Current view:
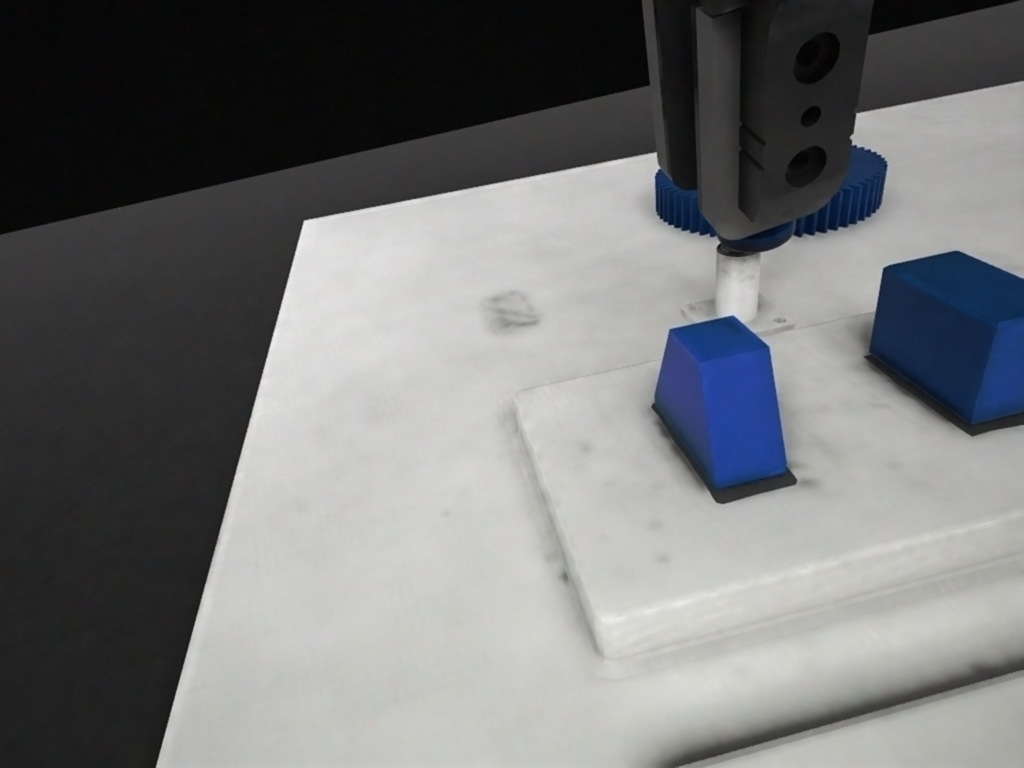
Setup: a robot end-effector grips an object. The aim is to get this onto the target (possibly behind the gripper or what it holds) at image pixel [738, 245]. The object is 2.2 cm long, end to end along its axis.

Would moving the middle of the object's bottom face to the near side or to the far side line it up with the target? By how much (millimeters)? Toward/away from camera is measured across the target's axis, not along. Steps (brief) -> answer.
Leading end at (754, 231), target at (738, 245)
Gap along the axis ≈ 2.1 mm
Pushed straight on, it lands at (754, 241)
Its miss has a component of 3.9 px to the far side
Scale that way ≈ 1.91 px/mm
Offset = 3.9 / 1.91 = 2.0 mm
Final answer: 2.0 mm to the near side
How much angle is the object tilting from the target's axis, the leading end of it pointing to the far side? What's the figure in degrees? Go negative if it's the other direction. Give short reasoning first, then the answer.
If it were straight, the object would be seen about 69° from end-on
It's seen about 54° from end-on
Its upper end leans 69 - 54 = 15° to the near side, so its leading end points to the far side
Final answer: 15
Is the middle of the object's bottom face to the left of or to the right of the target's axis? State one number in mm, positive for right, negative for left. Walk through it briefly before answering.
Leading end at (754, 231), target at (738, 245)
Gap along the axis ≈ 2.1 mm
Pushed straight on, it lands at (754, 241)
Its miss has a component of 15.1 px right
Scale that way ≈ 5.39 px/mm
Offset = 15.1 / 5.39 = 2.8 mm
Final answer: 2.8
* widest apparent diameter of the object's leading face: 79 px
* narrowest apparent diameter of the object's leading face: 44 px
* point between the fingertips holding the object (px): (742, 154)
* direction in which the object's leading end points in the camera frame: [0.24, 0.67, 0.70]
